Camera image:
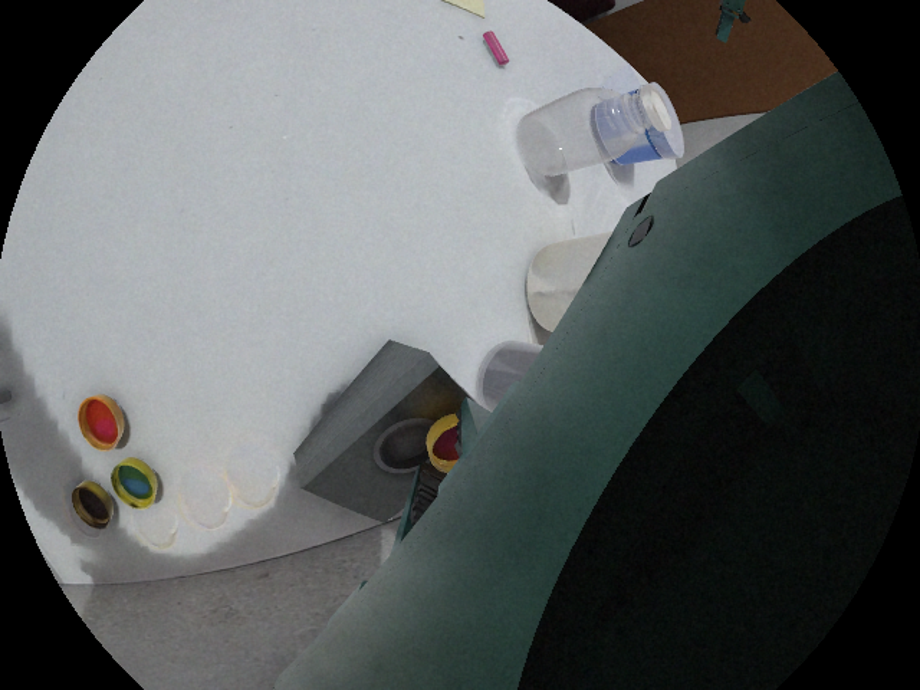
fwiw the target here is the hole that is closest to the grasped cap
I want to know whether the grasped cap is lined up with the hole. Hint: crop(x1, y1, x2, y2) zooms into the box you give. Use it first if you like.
crop(320, 310, 540, 530)
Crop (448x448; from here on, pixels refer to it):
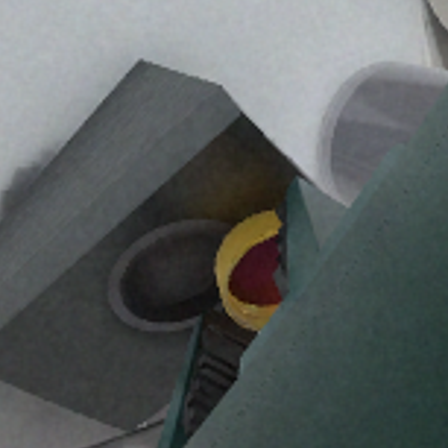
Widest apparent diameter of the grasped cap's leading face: 113 px
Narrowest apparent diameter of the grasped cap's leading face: 88 px
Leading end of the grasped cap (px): (269, 257)
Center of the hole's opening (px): (181, 279)
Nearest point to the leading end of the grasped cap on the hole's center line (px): (187, 290)
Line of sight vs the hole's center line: 47°
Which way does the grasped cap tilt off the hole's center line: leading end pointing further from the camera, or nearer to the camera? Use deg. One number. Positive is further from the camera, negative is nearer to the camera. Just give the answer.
11
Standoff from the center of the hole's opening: 3.7 mm
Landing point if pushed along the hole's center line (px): (262, 246)
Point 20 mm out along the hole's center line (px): (214, 345)
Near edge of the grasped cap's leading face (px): (248, 214)
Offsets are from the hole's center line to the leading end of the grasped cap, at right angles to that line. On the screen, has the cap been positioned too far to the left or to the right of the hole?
It has been positioned too far to the right.
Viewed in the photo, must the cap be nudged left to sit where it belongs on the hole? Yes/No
Yes
